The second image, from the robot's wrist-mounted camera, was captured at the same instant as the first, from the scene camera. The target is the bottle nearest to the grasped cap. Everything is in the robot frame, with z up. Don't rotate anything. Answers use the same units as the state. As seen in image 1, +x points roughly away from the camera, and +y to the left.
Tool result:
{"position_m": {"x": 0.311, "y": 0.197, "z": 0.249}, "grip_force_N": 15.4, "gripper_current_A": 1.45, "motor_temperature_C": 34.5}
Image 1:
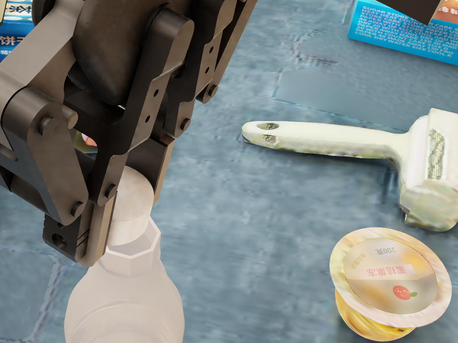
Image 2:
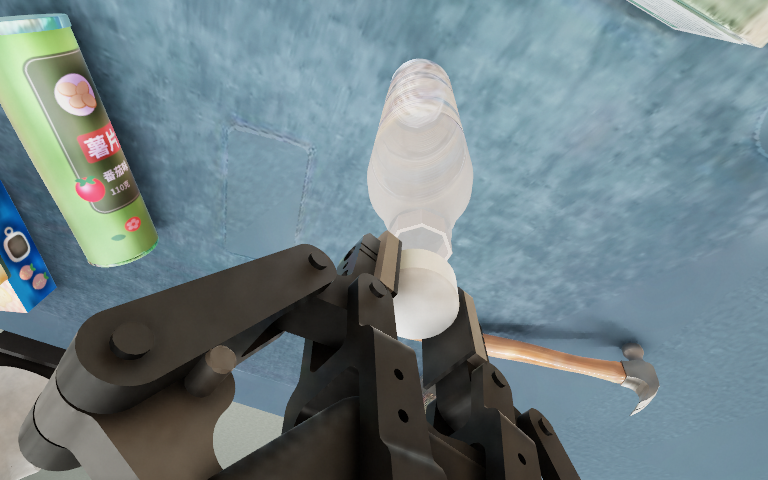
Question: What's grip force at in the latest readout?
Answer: 15.4 N
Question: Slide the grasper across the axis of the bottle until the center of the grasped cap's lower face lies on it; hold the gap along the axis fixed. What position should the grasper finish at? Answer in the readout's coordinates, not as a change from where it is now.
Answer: {"x": 0.311, "y": 0.189, "z": 0.249}
